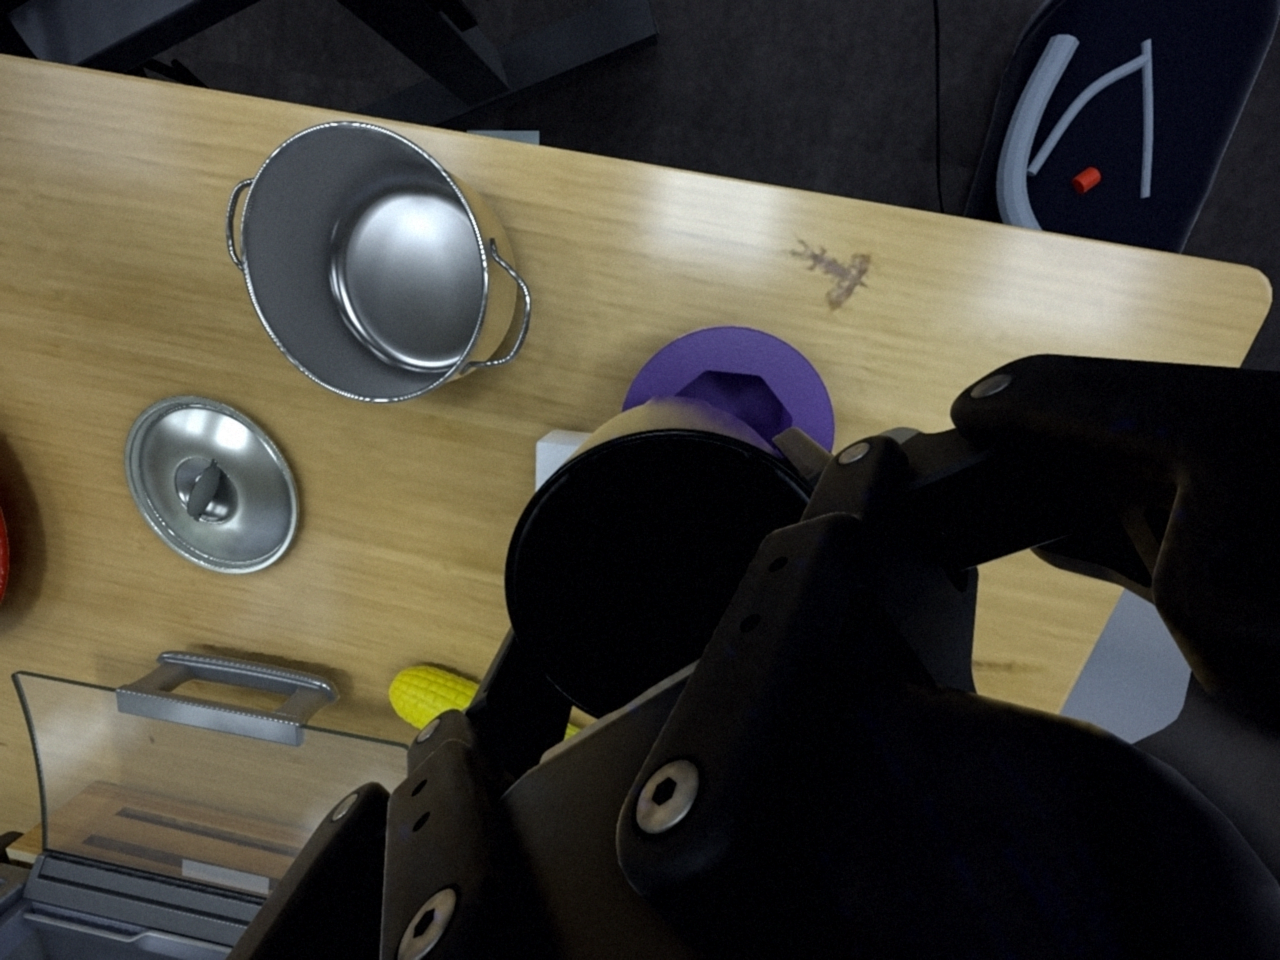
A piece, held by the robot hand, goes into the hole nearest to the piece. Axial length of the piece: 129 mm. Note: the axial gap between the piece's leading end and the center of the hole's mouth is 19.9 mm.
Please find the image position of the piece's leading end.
(674, 452)
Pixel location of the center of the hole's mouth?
(724, 436)
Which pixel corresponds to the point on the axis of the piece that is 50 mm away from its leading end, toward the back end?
(674, 487)
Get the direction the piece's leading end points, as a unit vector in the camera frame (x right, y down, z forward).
[0.06, -0.30, 0.95]
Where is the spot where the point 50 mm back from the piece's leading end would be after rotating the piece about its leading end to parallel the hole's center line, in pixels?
(664, 486)
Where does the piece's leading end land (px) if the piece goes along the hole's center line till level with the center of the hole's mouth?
(677, 442)
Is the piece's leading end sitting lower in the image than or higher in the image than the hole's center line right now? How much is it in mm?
Lower, 3.4 mm
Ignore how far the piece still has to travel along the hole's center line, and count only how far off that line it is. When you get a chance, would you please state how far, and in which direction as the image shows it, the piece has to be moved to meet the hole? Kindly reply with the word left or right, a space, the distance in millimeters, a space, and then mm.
right 22.2 mm
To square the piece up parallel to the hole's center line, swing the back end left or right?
Left
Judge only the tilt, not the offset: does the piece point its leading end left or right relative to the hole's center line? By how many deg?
Left, 4 degrees
